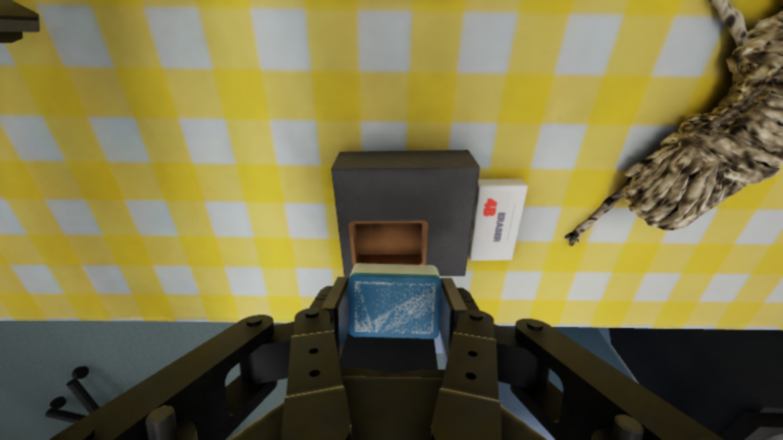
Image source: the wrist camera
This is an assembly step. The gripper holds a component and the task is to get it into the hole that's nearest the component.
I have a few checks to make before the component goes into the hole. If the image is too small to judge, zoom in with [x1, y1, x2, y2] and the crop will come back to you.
[300, 160, 490, 350]
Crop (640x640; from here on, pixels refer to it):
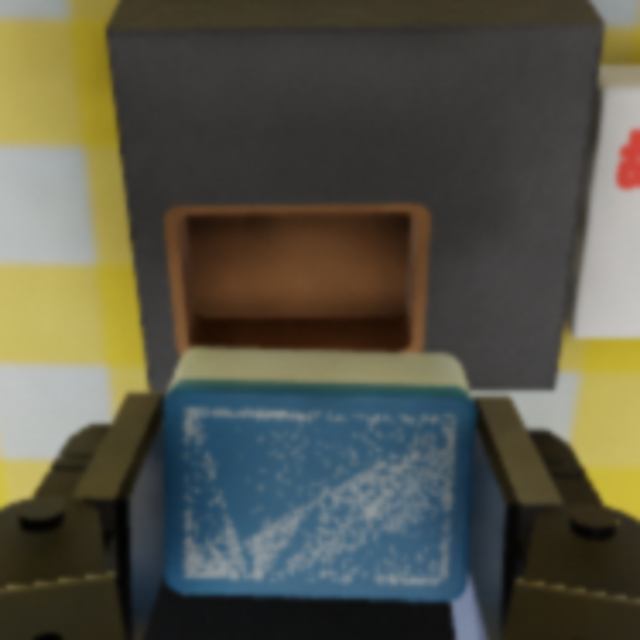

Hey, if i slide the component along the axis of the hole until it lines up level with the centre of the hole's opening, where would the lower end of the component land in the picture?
[317, 293]

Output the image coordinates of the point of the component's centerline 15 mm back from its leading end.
[317, 484]

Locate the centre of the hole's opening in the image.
[298, 285]

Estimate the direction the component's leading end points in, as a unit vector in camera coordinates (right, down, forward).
[0.02, -0.20, 0.98]

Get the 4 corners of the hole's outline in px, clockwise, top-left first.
[176, 214], [417, 212], [411, 351], [189, 353]

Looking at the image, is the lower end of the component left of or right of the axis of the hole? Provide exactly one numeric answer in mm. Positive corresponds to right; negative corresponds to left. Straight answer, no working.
4

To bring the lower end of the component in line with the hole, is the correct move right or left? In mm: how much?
left, 4 mm

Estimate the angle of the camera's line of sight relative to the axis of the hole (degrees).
35.0°

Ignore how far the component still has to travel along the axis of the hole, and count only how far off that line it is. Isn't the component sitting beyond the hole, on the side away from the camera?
Yes

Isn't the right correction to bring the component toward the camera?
Yes

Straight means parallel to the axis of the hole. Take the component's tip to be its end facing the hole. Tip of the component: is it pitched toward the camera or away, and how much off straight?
Away, 18.8°

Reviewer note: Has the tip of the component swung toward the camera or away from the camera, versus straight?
The tip has swung 18.8° away from the camera.
